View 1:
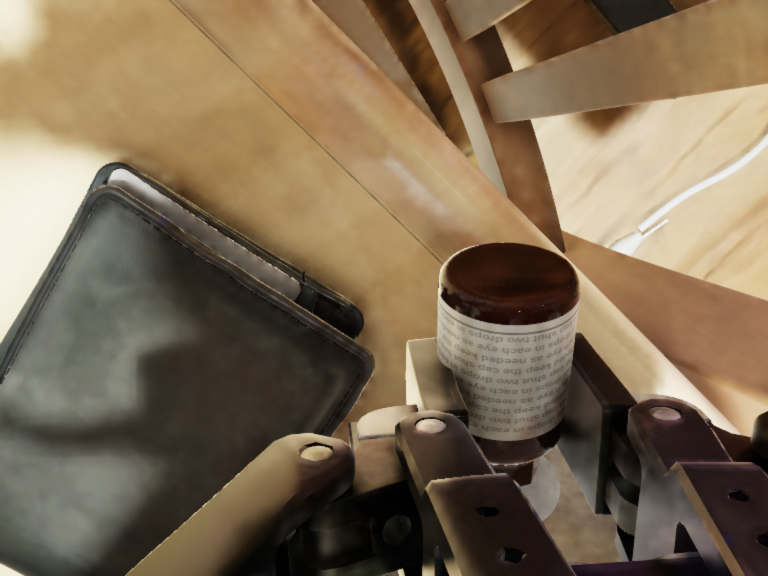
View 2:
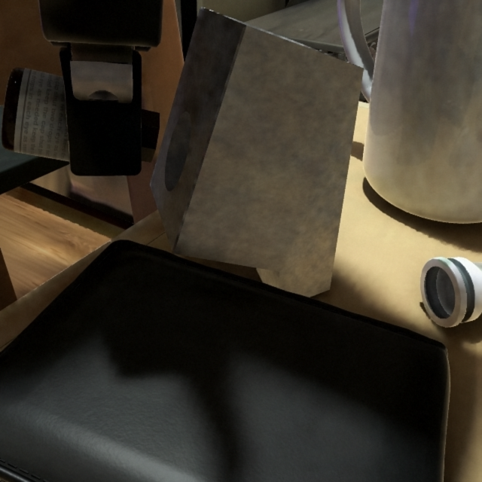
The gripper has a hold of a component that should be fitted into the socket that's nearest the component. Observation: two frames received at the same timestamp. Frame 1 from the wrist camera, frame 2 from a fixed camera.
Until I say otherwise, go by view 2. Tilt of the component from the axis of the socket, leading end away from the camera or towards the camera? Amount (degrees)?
towards, 1.5°
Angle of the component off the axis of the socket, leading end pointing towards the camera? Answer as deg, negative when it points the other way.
1.5
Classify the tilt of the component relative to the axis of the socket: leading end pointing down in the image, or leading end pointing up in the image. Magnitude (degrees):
up, 2.9°
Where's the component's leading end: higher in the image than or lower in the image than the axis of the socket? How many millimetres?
higher, 2.8 mm
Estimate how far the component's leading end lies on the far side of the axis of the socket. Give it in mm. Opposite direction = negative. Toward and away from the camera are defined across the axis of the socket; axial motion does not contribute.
-1.7
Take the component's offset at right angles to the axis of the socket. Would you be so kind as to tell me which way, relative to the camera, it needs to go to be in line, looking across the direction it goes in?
Away from the camera
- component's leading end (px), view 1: [496, 462]
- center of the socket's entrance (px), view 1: [495, 481]
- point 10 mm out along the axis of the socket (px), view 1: [497, 449]
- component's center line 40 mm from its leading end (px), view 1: [507, 302]
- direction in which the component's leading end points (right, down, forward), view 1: [0.02, 0.87, 0.50]
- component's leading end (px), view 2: [154, 137]
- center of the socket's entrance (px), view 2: [177, 151]
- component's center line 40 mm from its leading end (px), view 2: [30, 112]
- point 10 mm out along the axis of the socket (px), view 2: [149, 144]
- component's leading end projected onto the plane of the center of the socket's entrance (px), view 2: [179, 144]
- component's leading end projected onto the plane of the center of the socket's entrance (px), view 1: [494, 492]
